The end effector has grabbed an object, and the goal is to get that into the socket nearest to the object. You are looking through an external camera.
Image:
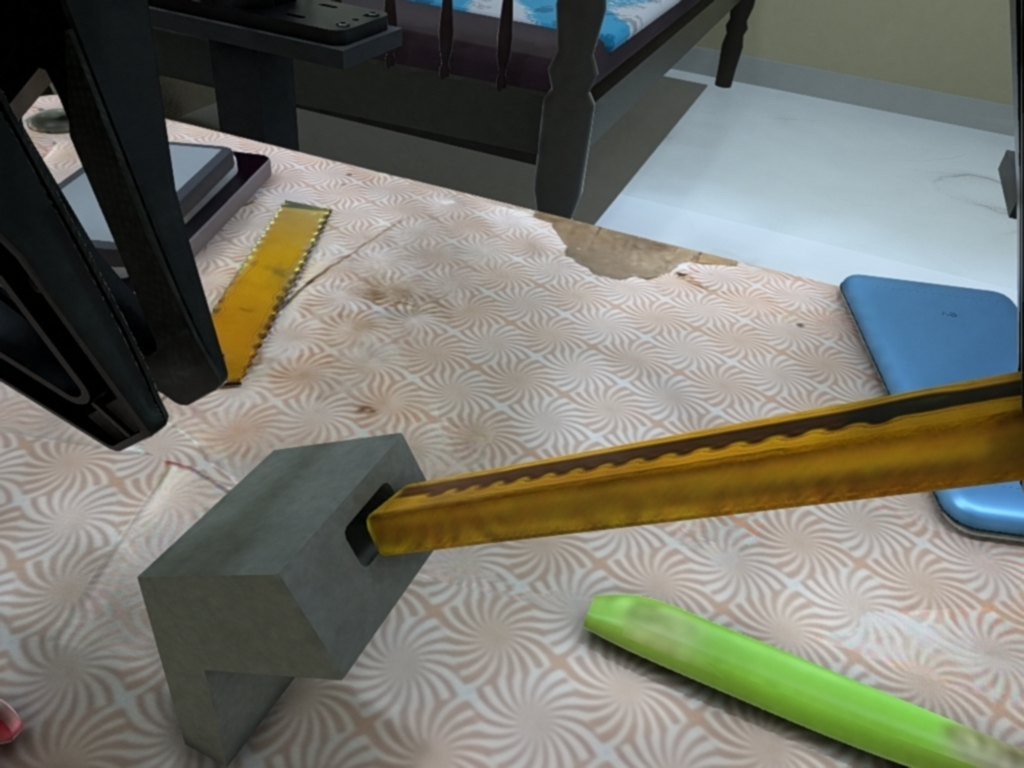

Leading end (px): [393, 519]
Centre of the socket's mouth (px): [376, 523]
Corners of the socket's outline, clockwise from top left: [387, 478], [407, 516], [364, 571], [342, 531]
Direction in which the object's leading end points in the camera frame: [-0.79, 0.20, 0.57]
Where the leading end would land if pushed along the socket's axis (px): [387, 519]
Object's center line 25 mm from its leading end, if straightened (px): [512, 512]

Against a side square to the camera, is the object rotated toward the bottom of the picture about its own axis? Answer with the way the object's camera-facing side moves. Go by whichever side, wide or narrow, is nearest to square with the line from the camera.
Yes

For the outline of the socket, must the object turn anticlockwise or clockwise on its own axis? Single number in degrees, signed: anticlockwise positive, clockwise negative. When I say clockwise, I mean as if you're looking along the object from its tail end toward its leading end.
+10

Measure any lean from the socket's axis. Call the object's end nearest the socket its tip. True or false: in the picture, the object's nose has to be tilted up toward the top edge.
True

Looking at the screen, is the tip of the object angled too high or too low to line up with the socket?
Too low

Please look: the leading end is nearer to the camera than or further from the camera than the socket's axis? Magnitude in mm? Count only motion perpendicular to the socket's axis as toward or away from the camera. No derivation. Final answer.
2.9 mm further

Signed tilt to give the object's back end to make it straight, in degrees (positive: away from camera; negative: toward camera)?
+4°

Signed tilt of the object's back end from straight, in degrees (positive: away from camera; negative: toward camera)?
-4°
